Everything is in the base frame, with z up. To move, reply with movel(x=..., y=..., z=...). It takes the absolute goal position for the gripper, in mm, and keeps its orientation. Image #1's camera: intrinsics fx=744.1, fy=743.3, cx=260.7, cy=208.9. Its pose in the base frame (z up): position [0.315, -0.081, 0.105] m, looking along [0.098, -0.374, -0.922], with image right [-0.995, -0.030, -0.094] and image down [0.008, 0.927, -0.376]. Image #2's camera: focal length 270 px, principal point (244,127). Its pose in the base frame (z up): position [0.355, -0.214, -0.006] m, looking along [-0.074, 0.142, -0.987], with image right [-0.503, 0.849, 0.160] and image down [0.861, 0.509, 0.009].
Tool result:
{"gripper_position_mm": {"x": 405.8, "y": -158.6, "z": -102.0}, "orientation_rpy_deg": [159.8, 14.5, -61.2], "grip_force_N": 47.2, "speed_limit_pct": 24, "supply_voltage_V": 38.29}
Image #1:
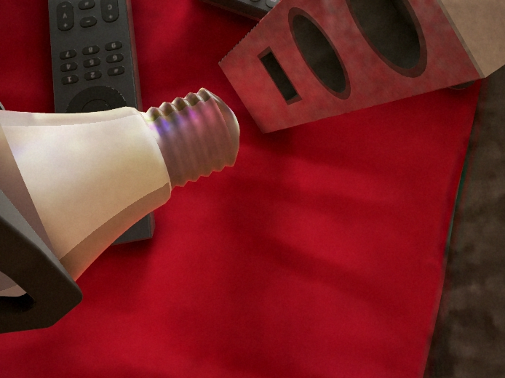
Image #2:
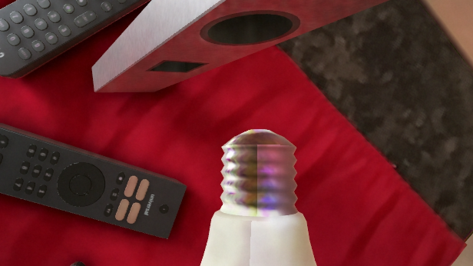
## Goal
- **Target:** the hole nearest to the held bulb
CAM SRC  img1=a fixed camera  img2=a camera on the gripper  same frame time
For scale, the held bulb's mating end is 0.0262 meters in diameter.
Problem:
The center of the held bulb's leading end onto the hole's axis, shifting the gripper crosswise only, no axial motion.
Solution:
movel(x=406.3, y=-159.2, z=-97.1)
